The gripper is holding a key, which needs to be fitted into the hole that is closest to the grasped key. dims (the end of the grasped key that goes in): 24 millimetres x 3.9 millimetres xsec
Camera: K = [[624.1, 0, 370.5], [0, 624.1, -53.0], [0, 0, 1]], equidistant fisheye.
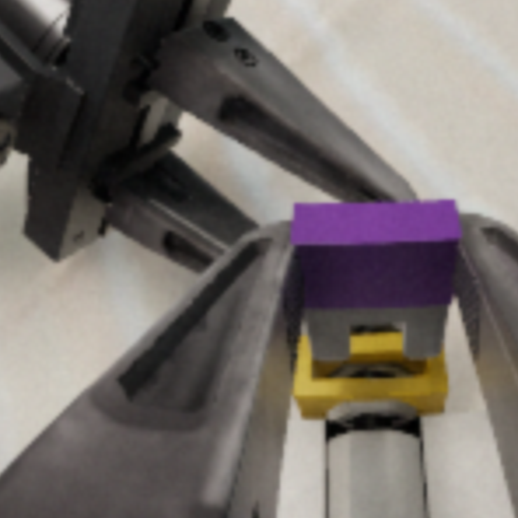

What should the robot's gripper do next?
Tilt the key's back end 6° toward the viewer, pivoting on its lower end. Move the key 1 mm to the left and 3 mm away from the viewer. Then slide it straight in.
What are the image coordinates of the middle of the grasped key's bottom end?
x=376, y=357
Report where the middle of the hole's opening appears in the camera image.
x=370, y=365
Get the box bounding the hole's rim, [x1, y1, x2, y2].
[311, 349, 430, 379]
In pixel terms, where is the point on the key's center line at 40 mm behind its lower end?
x=375, y=232
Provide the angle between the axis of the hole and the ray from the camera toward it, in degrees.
21°
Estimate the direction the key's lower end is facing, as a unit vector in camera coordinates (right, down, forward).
[0.01, 0.91, 0.42]
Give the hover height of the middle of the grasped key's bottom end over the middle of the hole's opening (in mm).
14 mm
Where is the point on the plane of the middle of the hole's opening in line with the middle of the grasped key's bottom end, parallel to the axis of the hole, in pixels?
x=377, y=379
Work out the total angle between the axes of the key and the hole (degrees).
6°
